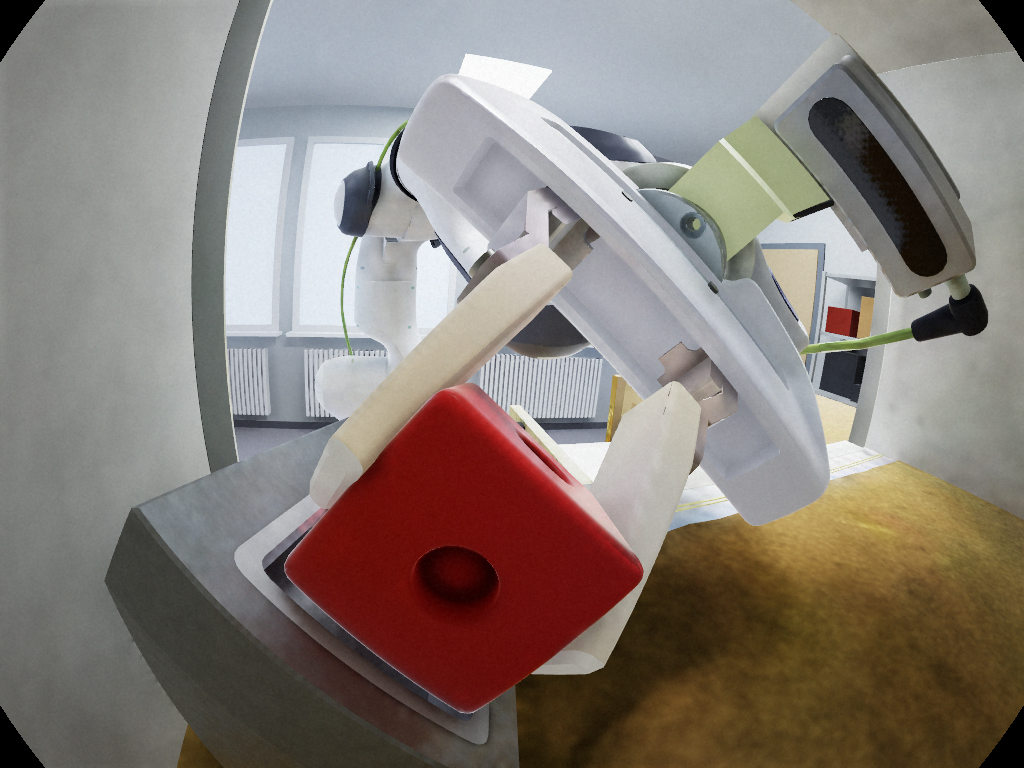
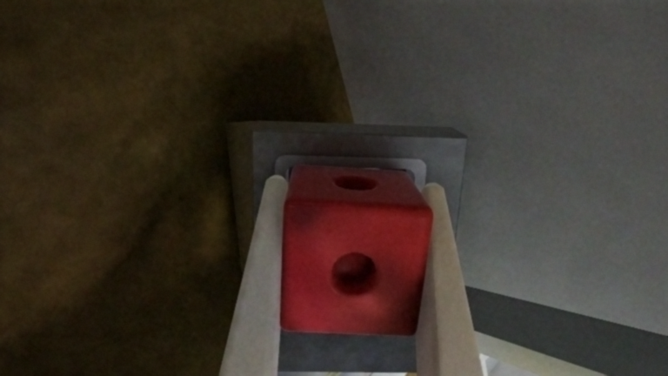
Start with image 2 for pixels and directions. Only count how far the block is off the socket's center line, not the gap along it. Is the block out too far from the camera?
No
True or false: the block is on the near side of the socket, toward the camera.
True
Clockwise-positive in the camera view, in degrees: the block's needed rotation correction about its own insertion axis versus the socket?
-2°
